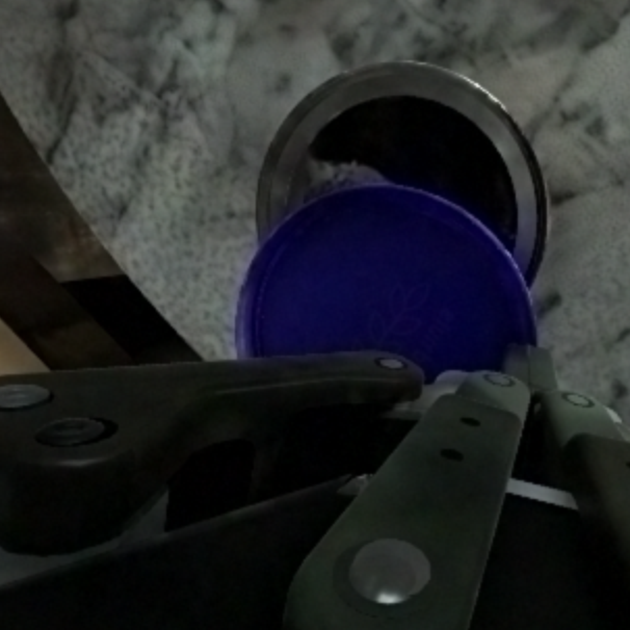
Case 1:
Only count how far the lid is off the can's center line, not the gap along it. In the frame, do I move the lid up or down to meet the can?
up
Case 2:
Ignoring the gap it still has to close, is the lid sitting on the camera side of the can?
No
